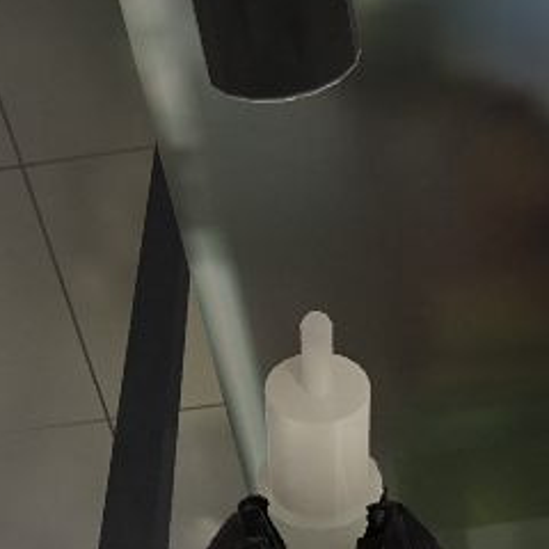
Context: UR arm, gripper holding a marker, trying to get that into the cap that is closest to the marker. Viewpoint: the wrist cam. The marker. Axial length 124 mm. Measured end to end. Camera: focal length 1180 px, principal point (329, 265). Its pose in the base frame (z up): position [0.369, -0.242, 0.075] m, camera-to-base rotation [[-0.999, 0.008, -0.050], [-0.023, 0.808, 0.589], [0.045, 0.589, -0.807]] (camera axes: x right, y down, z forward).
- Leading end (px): (316, 314)
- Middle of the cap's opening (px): (284, 66)
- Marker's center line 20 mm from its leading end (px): (319, 515)
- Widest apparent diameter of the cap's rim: 130 px
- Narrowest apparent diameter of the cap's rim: 59 px
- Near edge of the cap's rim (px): (290, 97)
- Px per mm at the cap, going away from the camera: 6.8
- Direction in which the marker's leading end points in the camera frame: [-0.01, -0.80, -0.60]
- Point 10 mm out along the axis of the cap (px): (306, 190)
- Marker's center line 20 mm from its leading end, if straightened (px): (354, 512)
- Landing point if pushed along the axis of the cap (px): (282, 139)

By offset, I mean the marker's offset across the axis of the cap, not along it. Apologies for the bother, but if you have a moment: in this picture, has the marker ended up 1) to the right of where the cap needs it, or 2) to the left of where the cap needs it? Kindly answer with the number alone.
2

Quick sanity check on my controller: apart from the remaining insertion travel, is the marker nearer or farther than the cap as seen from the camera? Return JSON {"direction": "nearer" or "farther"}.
{"direction": "nearer"}

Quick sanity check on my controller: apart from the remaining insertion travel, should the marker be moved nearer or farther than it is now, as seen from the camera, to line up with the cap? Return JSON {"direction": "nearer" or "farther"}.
{"direction": "farther"}

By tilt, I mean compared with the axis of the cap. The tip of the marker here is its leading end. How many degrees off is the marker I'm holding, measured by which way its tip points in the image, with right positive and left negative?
8°

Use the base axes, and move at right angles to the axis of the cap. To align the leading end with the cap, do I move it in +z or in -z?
-z

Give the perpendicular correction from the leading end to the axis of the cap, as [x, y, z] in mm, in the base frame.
[-0.2, -0.1, -9.5]

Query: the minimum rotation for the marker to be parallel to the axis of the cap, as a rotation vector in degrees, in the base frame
[0, 0, 8]
